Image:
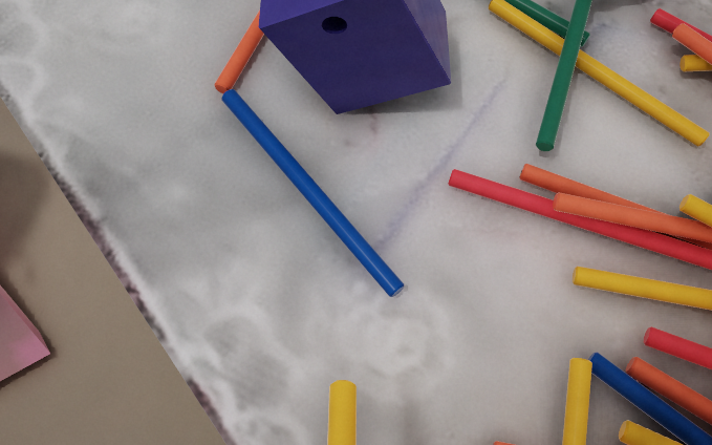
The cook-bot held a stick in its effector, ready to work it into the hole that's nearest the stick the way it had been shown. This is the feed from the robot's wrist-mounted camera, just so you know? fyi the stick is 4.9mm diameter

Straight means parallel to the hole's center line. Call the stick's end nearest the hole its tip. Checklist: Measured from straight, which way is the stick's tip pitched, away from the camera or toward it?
The tip is pitched 13° away from the camera.

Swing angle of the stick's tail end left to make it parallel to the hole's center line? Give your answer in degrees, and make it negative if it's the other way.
-1

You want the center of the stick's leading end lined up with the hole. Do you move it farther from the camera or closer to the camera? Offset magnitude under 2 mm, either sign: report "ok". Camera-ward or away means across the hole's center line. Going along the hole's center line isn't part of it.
ok

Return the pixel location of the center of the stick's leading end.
(343, 384)

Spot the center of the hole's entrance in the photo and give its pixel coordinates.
(334, 25)

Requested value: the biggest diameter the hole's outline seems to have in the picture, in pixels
26 px

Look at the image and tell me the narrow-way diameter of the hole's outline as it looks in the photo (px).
17 px

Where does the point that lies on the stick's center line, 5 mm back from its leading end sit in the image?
(342, 411)

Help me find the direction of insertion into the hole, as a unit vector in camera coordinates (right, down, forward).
[0.00, -0.89, 0.45]

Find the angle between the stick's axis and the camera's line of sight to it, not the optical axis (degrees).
66°

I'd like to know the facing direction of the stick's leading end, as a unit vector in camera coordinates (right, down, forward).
[0.01, -0.76, 0.65]

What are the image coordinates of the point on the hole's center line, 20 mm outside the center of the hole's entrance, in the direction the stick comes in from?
(332, 94)

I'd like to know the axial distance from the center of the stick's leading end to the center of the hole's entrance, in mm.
83.3 mm

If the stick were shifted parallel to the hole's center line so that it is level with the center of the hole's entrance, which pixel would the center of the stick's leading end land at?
(347, 24)

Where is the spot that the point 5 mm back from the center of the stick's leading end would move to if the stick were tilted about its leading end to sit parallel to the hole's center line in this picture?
(342, 413)
